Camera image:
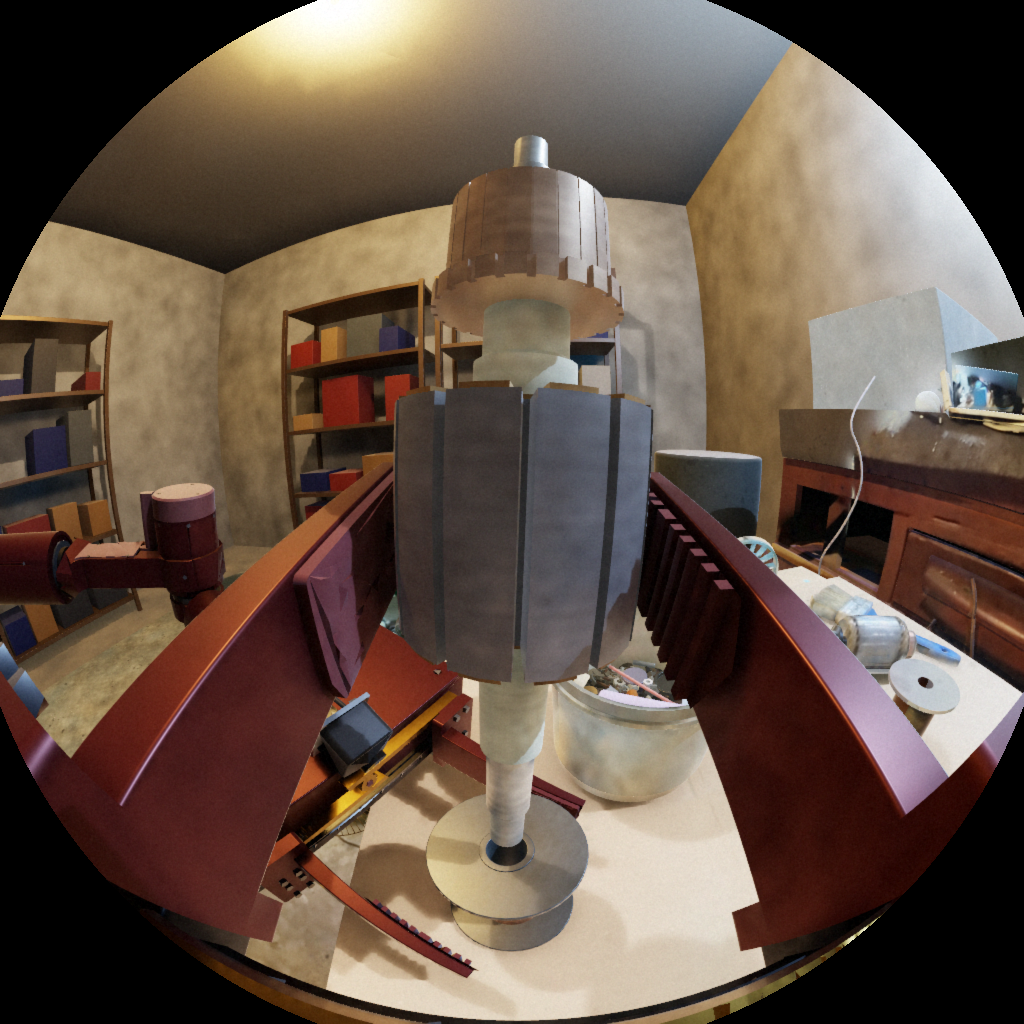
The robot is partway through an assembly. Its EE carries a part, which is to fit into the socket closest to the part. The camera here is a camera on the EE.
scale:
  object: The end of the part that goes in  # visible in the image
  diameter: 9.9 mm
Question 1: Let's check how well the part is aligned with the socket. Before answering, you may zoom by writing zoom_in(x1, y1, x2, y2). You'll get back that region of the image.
zoom_in(420, 780, 540, 900)
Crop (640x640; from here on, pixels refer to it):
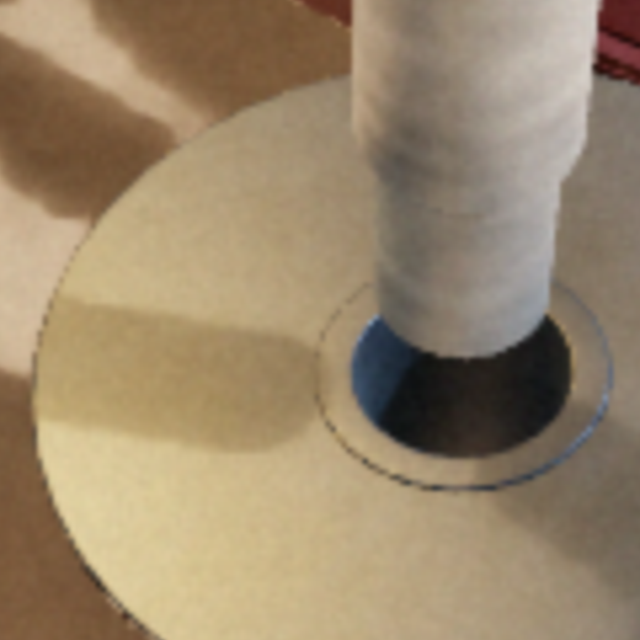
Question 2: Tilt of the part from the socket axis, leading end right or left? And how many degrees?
left, 3.7°
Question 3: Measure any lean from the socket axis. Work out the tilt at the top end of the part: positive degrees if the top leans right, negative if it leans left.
+3.7°
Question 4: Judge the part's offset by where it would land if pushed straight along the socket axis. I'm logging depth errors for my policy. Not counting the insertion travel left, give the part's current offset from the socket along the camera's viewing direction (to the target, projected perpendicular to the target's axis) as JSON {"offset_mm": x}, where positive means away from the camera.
{"offset_mm": -2.1}
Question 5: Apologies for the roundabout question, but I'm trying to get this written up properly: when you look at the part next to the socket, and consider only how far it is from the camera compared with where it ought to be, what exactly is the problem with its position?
It's too close to the camera
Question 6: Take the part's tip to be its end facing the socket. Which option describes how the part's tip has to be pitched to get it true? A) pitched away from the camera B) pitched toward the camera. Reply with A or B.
A
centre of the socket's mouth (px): (462, 369)
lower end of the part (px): (461, 299)
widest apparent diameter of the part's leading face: 172 px
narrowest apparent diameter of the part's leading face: 129 px
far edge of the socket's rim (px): (454, 285)
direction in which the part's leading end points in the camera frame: [-0.03, 0.99, 0.16]
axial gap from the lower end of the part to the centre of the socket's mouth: 14.6 mm
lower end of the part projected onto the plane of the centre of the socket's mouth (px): (470, 395)
